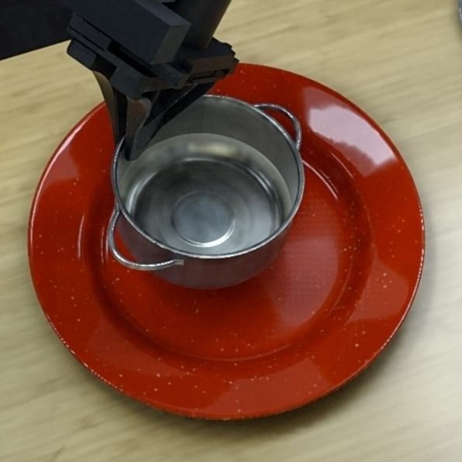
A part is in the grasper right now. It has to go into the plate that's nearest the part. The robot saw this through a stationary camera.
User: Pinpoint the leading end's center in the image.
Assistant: x=202, y=218

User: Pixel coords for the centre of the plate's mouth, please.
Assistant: x=227, y=230

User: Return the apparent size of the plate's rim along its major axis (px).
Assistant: 379 px

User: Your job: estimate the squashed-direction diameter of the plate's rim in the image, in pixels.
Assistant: 340 px

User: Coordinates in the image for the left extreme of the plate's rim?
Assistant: x=35, y=231

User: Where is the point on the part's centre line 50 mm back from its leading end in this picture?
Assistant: x=208, y=178

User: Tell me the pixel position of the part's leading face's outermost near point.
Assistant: x=203, y=286

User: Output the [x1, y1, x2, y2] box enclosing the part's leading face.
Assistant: [125, 154, 279, 286]

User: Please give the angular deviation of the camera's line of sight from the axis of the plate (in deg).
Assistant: 26°

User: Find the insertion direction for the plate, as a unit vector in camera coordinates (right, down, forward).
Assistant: [-0.08, 0.47, 0.88]

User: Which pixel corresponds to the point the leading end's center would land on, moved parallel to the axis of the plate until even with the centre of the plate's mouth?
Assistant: x=202, y=222

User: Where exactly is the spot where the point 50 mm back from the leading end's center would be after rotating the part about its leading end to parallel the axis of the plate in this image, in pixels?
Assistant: x=202, y=183

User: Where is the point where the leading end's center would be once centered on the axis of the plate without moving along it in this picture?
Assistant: x=227, y=226

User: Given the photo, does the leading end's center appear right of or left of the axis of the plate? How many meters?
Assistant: left, 0.0162 m

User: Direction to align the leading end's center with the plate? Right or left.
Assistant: right

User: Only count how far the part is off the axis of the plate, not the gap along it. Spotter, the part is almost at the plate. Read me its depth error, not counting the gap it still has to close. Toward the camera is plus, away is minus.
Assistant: -6.0 mm

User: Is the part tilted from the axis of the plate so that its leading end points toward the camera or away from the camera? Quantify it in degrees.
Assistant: toward, 5°

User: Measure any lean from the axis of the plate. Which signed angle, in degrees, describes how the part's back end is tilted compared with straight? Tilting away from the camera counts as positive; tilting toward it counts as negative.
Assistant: +5°

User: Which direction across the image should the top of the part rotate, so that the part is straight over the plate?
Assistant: Left
